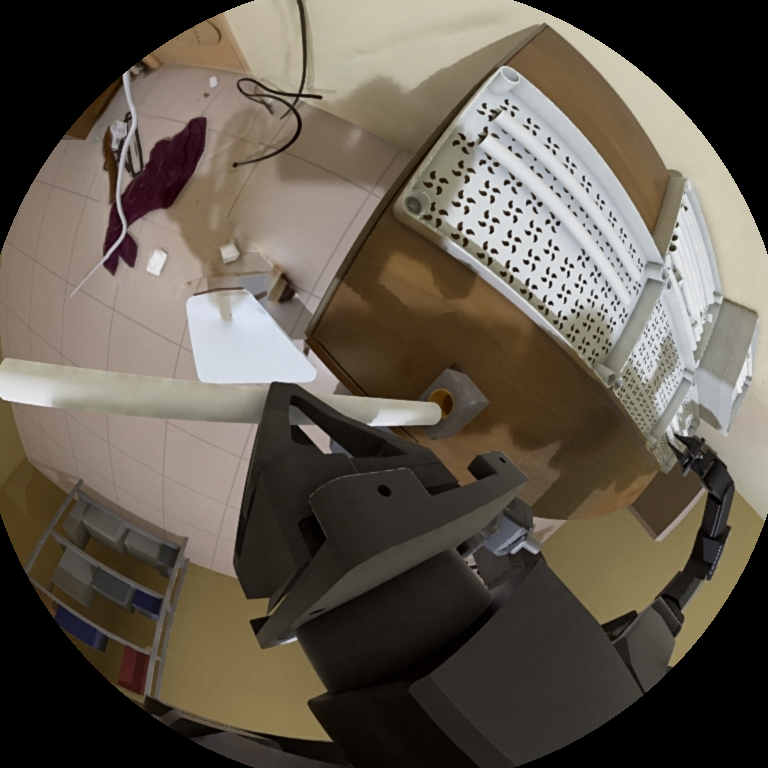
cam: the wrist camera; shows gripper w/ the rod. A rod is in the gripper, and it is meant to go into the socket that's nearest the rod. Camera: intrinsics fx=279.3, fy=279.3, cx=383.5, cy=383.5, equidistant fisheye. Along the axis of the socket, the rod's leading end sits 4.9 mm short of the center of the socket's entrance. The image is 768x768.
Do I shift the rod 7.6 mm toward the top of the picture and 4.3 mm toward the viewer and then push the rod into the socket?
No. Tilt the rod's back end 6.2 degrees toward the viewer, pivoting on its leading end. Then make that move, and slide it straight in.
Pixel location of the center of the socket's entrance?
(440, 404)
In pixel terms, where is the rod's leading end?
(432, 413)
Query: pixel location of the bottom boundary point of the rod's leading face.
(431, 424)
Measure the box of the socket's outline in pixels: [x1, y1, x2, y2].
[428, 390, 453, 417]
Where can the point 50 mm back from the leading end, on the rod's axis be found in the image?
(385, 412)
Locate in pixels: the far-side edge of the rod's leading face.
(423, 413)
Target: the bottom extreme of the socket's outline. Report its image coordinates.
(440, 417)
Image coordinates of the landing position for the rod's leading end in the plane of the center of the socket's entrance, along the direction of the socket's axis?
(435, 413)
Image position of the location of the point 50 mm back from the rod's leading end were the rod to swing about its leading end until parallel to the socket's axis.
(391, 412)
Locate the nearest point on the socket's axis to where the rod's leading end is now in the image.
(437, 403)
